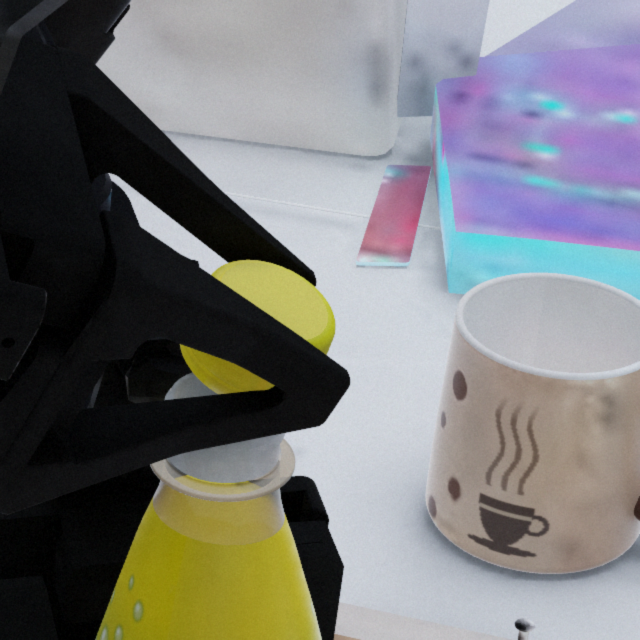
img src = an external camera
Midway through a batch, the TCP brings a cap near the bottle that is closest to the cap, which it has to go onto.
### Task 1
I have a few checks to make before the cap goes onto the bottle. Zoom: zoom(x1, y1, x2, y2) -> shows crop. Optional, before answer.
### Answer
zoom(110, 280, 350, 520)
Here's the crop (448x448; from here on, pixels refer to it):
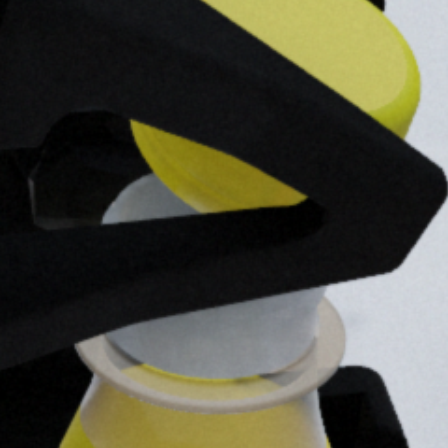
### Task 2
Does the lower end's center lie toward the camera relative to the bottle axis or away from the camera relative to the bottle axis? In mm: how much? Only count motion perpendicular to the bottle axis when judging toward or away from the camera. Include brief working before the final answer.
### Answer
Lower end at (253, 152), bottle at (217, 217)
Gap along the axis ≈ 6.5 mm
Pushed straight on, it lands at (250, 200)
Its miss has a component of 19.5 px away from the camera
Scale that way ≈ 4.42 px/mm
Offset = 19.5 / 4.42 = 4.4 mm
=> away, 4.4 mm
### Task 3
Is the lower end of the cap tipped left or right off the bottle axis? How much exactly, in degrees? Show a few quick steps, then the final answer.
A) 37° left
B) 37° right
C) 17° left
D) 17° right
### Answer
Lower end at (253, 152)
10 mm back along its center line: (283, 90)
If it were straight, that would be at (258, 78)
The difference has a component of 25.3 px right
At about 8.64 px/mm, that's 25.3 / 8.64 = 2.9 mm
Its top leans asin(2.9 / 10) = 17° that way, so its lower end points left
=> C
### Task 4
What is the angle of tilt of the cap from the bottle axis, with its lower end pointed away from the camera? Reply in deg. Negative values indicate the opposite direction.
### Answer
9
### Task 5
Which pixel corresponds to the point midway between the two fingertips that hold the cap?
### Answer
(390, 127)
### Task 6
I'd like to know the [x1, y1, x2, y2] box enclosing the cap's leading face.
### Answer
[127, 61, 376, 246]
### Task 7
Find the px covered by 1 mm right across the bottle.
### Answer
8.6
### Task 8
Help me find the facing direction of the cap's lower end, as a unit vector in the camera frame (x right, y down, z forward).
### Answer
[-0.36, 0.73, 0.58]
